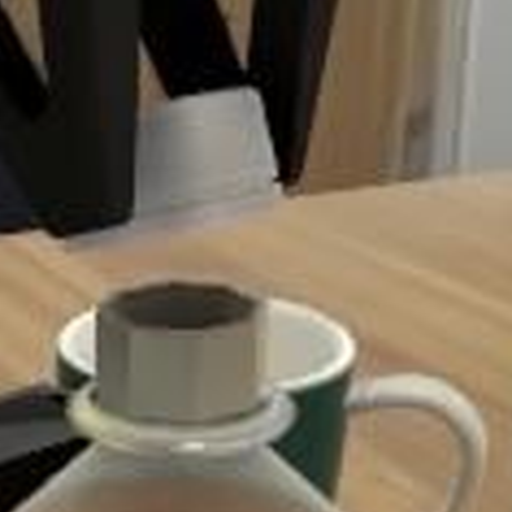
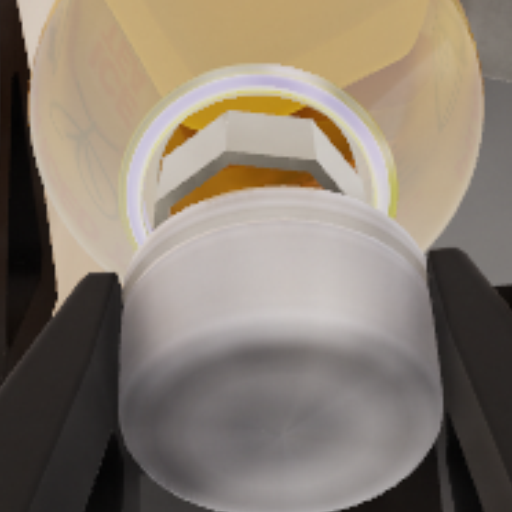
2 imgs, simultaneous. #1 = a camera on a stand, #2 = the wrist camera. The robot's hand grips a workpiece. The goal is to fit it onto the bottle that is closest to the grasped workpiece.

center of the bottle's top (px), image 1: [182, 305]
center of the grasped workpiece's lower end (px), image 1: [173, 230]
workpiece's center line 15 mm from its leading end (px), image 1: [152, 117]
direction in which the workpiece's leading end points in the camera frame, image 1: [0.20, 0.96, 0.18]
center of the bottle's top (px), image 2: [258, 254]
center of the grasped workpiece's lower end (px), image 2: [277, 303]
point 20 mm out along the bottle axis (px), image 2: [259, 350]
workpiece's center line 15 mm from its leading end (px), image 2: [281, 424]
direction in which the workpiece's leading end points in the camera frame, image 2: [0.00, -0.51, 0.86]
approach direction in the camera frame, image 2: [0.02, -0.22, 0.97]
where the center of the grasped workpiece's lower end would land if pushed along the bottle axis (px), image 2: [275, 254]
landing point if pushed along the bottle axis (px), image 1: [171, 308]
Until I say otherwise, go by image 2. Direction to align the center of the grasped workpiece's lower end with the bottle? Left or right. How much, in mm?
left, 1.8 mm
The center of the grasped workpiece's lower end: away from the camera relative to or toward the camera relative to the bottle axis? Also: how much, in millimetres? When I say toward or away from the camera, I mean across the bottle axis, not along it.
away, 0.1 mm
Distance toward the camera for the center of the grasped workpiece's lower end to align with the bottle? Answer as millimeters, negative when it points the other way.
0.1
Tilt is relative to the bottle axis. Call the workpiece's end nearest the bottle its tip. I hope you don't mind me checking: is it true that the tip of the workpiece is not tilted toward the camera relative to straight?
No
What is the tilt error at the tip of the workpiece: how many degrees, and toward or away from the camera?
18° toward the camera
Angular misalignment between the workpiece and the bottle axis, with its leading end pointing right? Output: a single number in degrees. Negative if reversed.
0
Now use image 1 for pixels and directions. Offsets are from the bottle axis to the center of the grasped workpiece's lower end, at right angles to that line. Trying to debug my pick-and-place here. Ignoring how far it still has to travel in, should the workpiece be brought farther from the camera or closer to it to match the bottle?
Farther
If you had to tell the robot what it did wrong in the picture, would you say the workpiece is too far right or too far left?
I'd say it's too far left.
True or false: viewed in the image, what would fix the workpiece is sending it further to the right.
True
